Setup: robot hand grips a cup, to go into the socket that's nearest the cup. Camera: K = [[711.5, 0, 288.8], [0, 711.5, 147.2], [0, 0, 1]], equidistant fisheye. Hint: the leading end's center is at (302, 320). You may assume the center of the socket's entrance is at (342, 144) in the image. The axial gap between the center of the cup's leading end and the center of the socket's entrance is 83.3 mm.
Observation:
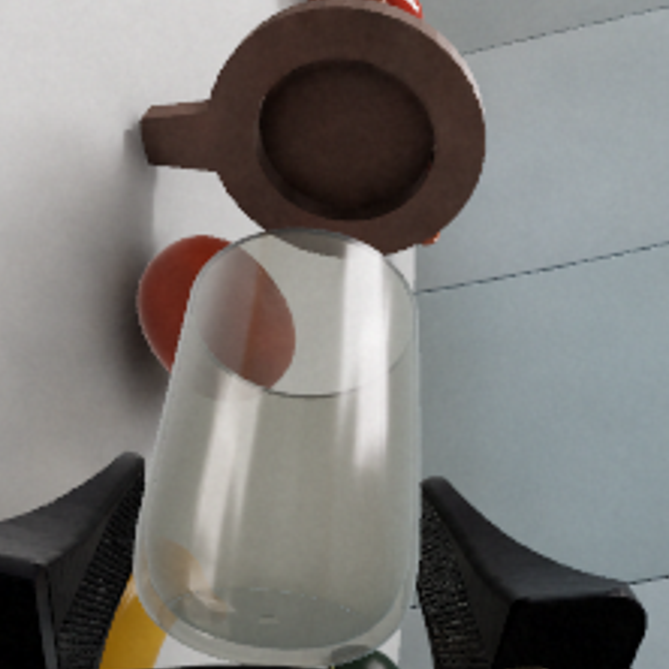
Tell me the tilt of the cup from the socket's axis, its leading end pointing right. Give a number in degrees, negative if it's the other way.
-6.1

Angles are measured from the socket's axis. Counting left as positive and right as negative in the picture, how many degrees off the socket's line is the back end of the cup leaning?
-6.1°

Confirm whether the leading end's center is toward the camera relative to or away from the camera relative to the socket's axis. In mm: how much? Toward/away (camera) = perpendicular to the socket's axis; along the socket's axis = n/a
away, 15.1 mm

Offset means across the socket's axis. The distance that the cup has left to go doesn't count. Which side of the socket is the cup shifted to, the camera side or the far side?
The far side, 15.1 mm.

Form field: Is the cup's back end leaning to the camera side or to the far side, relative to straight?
The back end leans 1.5° to the camera side.

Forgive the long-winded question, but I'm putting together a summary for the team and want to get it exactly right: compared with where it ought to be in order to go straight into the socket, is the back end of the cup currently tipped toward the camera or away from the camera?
Toward
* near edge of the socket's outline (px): (364, 61)
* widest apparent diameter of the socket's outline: 183 px
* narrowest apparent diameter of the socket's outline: 160 px
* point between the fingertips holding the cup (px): (279, 508)
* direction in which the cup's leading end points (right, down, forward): [0.08, -0.47, 0.88]
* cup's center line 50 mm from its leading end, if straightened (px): (266, 452)
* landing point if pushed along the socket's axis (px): (339, 178)
